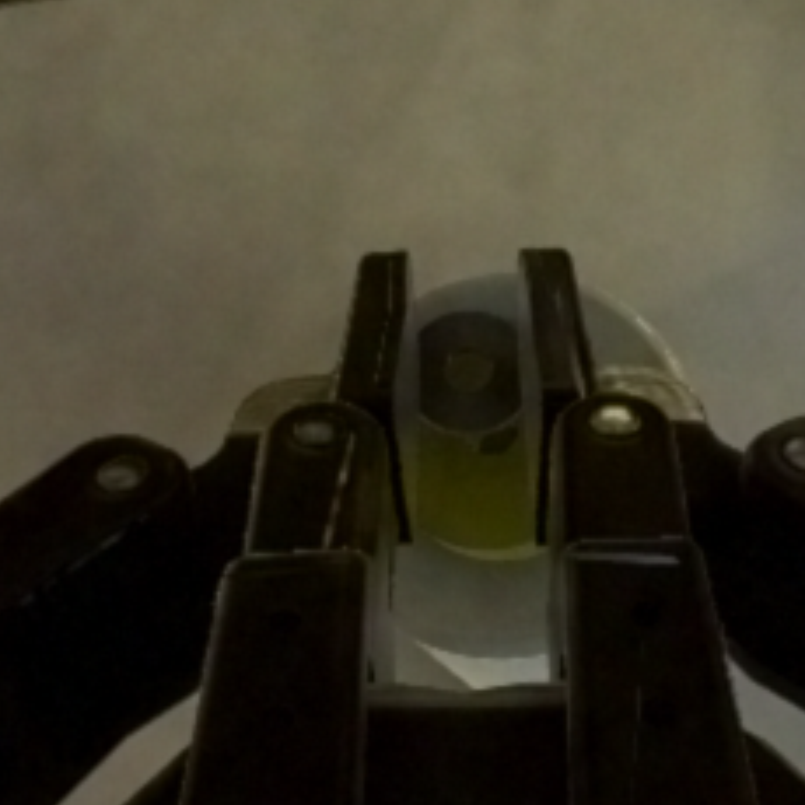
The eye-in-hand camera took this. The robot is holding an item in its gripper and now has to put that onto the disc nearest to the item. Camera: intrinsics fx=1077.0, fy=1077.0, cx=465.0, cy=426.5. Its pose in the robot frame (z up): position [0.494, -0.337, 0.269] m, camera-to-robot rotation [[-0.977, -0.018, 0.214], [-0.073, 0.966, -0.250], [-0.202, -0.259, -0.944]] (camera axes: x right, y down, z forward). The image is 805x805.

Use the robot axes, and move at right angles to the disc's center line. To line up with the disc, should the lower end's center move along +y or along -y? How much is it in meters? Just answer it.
+y, 0.0061 m

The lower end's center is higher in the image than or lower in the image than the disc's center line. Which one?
Higher

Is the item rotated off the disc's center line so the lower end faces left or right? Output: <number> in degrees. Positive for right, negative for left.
-10

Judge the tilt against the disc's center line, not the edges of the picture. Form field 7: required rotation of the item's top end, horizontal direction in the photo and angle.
Left, 10°

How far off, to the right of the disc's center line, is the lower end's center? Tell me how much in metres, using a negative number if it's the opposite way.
-0.0020

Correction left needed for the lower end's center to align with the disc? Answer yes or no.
No

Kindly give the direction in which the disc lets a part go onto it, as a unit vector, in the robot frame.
[0.00, 0.00, -1.00]

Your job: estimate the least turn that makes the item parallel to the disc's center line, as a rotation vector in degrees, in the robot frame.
[-5, 10, 0]

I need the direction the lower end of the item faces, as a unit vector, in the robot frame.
[0.17, 0.10, -0.98]

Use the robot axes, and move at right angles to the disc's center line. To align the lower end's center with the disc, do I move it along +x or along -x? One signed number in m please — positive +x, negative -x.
-0.0024
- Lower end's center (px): [468, 375]
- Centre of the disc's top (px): [491, 429]
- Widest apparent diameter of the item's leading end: 131 px
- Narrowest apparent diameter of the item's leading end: 120 px
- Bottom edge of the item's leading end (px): [468, 437]
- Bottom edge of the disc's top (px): [492, 550]
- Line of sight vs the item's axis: 23 degrees
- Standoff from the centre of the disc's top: 0.0072 m
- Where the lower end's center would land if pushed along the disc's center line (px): [478, 389]
